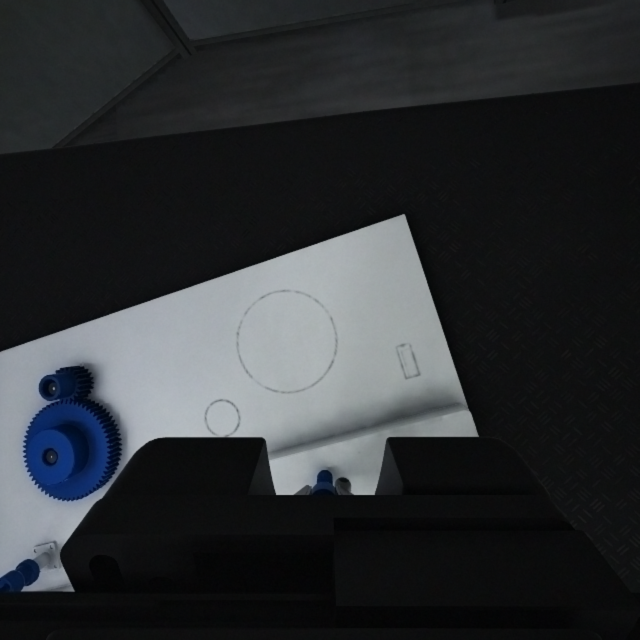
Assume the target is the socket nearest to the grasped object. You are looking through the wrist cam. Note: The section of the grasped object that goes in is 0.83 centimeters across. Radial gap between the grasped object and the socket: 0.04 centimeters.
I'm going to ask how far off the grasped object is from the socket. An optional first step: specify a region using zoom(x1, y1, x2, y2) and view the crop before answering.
zoom(280, 430, 380, 530)
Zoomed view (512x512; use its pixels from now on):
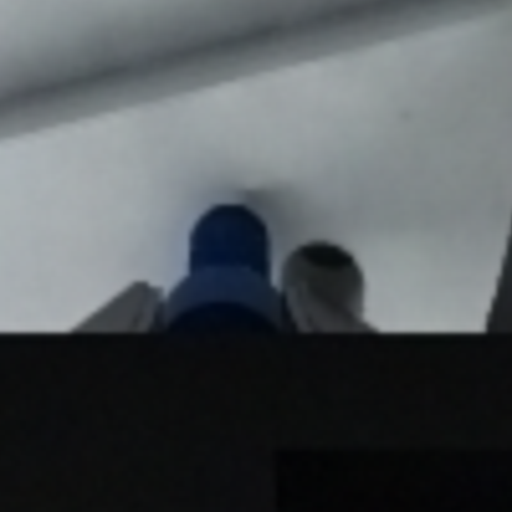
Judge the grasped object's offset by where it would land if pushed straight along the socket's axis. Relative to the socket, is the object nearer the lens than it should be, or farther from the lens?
Nearer
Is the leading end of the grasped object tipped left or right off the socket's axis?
Left
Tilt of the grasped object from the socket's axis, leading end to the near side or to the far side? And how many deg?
Far side, 3.1 deg
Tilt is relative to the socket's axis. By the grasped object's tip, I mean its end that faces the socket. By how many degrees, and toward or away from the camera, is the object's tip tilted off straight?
3.1 degrees, away from the camera.
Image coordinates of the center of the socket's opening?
[321, 287]
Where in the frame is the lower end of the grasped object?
[229, 242]
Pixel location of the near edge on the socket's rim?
[330, 245]
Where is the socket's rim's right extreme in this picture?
[363, 299]
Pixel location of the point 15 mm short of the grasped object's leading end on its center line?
[225, 309]
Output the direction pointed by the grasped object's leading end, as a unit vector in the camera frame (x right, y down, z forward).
[0.05, 0.07, 1.00]
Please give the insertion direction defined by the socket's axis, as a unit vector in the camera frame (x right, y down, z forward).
[0.14, 0.03, 0.99]
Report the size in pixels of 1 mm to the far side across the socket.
9.6
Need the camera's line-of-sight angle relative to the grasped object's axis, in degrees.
22.3 deg
